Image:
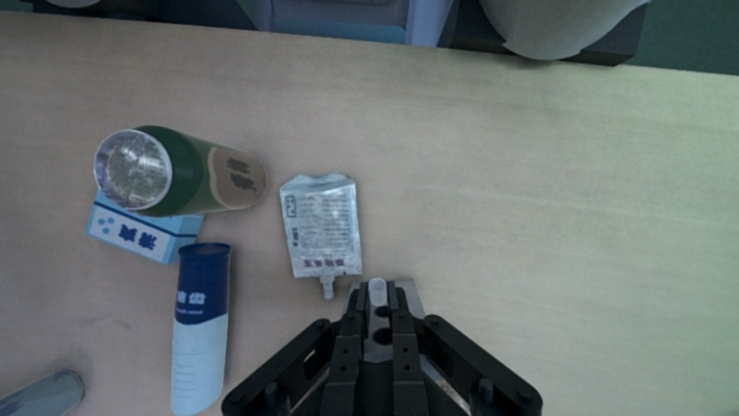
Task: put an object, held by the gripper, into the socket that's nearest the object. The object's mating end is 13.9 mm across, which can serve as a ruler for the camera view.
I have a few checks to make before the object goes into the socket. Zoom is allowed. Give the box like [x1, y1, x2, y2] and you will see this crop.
[320, 250, 420, 350]
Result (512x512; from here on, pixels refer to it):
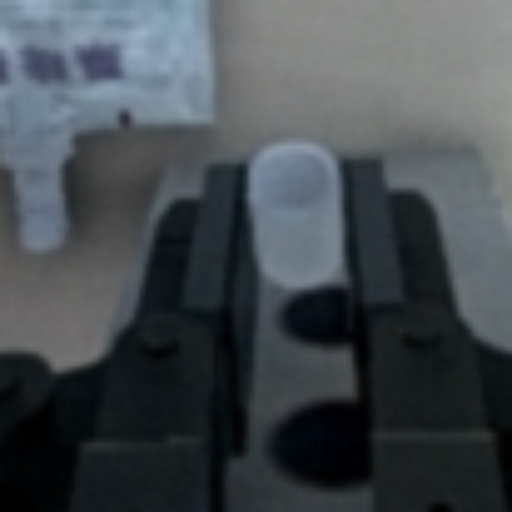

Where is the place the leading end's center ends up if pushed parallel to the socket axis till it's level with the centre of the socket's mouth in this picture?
[305, 338]

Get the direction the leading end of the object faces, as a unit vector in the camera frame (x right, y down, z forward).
[0.08, 0.88, 0.46]

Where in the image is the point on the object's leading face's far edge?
[297, 220]

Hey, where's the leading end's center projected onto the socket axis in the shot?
[330, 235]

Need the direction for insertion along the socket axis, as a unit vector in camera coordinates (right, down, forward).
[0.07, 1.00, 0.07]

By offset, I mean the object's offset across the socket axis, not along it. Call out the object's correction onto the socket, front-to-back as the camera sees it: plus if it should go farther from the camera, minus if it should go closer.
+6.4 mm

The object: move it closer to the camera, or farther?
Farther

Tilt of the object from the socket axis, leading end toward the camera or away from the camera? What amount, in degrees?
Away, 24°

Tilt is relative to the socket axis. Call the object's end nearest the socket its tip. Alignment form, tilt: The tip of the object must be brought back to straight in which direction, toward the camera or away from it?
The tip must be brought back 24° toward the camera.

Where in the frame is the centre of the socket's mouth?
[336, 315]
